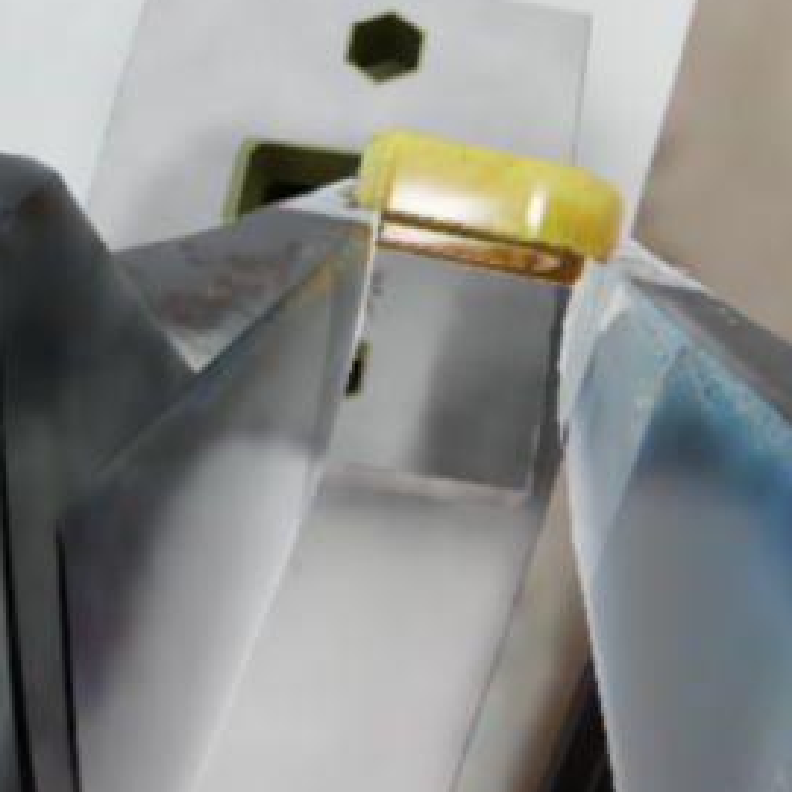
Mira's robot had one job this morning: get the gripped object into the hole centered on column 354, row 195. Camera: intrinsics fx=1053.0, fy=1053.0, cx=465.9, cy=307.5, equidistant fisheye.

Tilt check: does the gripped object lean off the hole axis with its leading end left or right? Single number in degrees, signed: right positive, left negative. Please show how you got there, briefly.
Leading end at (474, 232)
20 mm back along its center line: (502, 189)
If it were straight, that would be at (488, 154)
The difference has a component of 13.0 px right
At about 12.04 px/mm, that's 13.0 / 12.04 = 1.1 mm
Its tail end leans asin(1.1 / 20) = 3° that way, so its leading end points left
Answer: -3
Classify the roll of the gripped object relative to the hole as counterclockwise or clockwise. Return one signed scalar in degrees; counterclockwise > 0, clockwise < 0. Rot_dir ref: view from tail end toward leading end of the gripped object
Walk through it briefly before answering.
Across its leading end, its midline runs from (361, 210) to (585, 255)
Matched to the hole, that would run from (361, 212) to (585, 253)
So it's rolled about 1° clockwise
Answer: -1
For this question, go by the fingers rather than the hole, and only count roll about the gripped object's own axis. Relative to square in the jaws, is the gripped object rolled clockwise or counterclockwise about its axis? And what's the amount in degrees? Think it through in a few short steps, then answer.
Across its leading end, its midline runs from (361, 210) to (585, 255)
Square in the fingers, that would run from (361, 211) to (585, 254)
So it's rolled about 0°
Answer: 0°
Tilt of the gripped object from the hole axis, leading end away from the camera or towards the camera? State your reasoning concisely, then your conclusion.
Leading end at (474, 232)
20 mm back along its center line: (502, 189)
If it were straight, that would be at (488, 154)
The difference has a component of 33.7 px towards the camera
At about 11.15 px/mm, that's 33.7 / 11.15 = 3.0 mm
Its tail end leans asin(3.0 / 20) = 9° that way, so its leading end points away from the camera
Answer: away
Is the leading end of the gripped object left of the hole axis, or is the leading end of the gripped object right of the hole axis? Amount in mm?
13.0 mm right
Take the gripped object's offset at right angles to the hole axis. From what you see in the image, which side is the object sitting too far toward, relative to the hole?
The right
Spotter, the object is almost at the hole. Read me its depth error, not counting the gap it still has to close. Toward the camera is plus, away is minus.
+10.4 mm
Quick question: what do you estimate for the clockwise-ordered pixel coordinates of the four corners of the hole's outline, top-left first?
(252, 140), (474, 173), (462, 253), (234, 218)
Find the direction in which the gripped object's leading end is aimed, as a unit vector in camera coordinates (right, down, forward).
[-0.11, 0.11, 0.99]
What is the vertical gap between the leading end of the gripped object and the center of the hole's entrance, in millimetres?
16.2
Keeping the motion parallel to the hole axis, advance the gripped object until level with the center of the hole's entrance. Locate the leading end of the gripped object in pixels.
(466, 278)
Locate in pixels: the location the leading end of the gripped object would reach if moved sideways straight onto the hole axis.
(347, 139)
